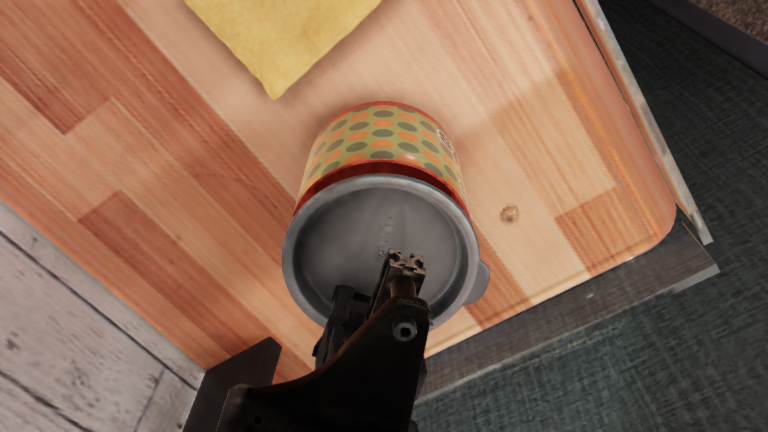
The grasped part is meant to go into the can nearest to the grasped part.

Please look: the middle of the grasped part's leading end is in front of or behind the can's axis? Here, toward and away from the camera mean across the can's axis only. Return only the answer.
Behind

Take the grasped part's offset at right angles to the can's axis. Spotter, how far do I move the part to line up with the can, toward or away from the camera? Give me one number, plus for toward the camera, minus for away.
+2.9 mm

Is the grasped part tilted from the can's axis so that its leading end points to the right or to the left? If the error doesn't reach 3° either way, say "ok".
ok

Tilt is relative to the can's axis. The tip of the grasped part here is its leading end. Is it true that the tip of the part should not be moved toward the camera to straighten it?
No

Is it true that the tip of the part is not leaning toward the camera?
Yes

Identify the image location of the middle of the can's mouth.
[381, 241]

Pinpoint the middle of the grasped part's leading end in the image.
[380, 255]

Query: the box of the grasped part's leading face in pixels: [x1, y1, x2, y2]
[299, 182, 461, 320]

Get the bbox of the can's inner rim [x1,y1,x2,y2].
[293, 163, 470, 308]

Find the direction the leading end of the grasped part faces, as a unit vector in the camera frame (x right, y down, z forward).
[-0.01, -0.47, 0.88]

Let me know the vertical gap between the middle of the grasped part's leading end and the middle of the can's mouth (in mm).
4.4 mm

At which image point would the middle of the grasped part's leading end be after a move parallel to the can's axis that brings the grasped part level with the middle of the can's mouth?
[380, 248]
